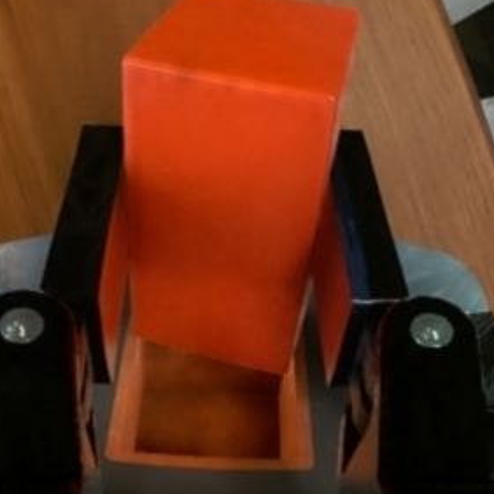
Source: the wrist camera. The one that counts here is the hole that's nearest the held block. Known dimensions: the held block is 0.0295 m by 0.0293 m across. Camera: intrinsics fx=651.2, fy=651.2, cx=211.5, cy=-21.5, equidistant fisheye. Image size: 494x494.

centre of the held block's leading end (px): [230, 303]
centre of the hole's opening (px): [213, 388]
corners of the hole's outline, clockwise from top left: [140, 322], [291, 330], [299, 459], [119, 450]
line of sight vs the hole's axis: 34°
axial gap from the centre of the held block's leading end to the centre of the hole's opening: 10 mm
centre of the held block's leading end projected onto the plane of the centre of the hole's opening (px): [226, 335]
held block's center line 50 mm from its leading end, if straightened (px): [249, 84]

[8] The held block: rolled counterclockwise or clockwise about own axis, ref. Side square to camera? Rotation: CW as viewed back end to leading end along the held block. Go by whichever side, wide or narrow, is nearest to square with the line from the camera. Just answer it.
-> clockwise

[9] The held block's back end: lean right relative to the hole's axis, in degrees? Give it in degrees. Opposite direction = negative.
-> 0

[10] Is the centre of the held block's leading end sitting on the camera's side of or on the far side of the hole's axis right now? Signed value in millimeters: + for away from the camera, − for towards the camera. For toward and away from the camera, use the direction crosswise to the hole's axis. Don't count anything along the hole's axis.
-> 14

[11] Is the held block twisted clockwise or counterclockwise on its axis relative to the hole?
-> clockwise

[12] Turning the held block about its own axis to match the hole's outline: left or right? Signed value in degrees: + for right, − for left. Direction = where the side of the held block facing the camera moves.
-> 15

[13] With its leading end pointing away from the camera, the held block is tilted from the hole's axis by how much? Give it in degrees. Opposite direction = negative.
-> 1

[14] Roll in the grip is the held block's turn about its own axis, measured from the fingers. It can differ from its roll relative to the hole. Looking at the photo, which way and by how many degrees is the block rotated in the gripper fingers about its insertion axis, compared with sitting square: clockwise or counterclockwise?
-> clockwise, 18°
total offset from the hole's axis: 14 mm
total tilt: 1°
